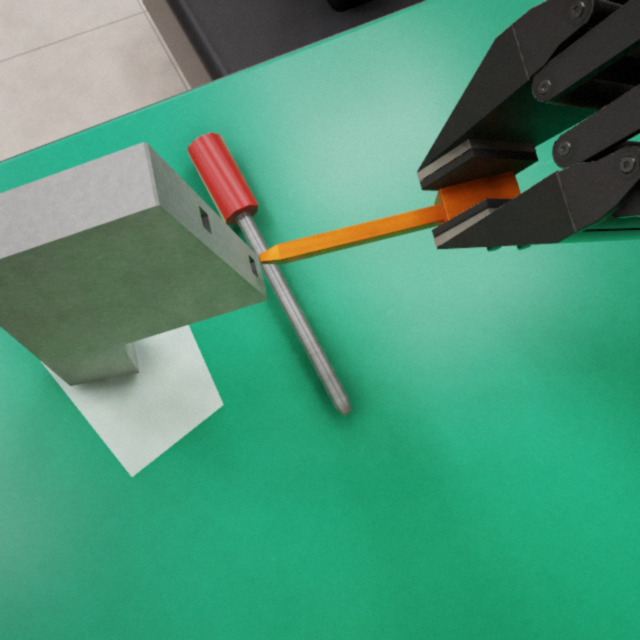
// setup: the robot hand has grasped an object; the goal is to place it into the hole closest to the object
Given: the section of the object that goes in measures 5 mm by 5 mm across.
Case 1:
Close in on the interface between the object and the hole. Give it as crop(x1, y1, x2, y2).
crop(230, 170, 370, 310)
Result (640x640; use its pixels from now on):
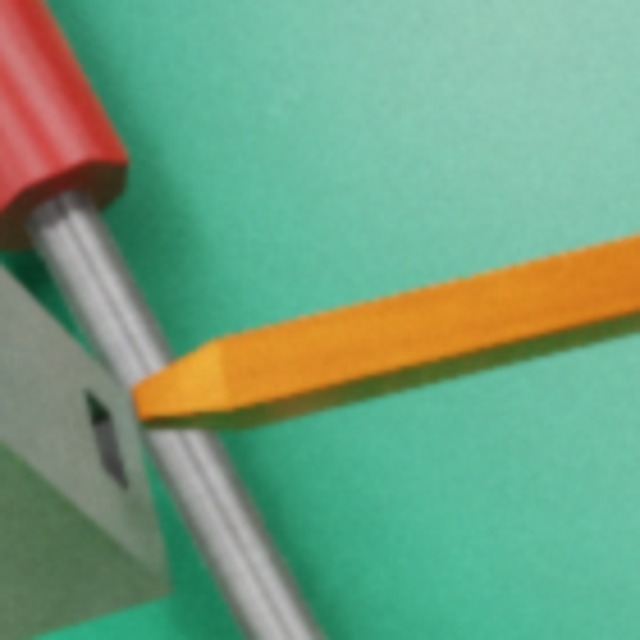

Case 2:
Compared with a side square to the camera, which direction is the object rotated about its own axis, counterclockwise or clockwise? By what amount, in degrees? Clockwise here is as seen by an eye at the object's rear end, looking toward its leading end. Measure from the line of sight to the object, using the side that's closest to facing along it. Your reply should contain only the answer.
16 deg clockwise

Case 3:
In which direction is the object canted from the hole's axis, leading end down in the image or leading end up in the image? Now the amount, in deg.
4 deg up

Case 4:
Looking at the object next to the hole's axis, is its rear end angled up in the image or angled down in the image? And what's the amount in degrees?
4 deg down

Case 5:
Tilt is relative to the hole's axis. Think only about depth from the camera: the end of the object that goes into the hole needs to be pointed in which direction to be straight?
Away from the camera

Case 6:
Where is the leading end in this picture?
[136, 408]

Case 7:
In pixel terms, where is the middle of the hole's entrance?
[106, 440]

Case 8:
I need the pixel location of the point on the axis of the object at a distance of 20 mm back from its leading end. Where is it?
[442, 333]

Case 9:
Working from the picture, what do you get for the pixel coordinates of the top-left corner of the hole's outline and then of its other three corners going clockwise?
[83, 385], [111, 413], [130, 494], [102, 468]

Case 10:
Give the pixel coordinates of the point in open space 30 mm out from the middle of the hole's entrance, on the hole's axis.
[553, 297]

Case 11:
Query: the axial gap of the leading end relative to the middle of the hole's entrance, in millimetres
3

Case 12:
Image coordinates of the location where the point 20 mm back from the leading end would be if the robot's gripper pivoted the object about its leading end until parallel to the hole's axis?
[435, 313]

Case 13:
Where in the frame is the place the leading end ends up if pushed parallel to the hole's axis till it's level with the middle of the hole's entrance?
[95, 421]
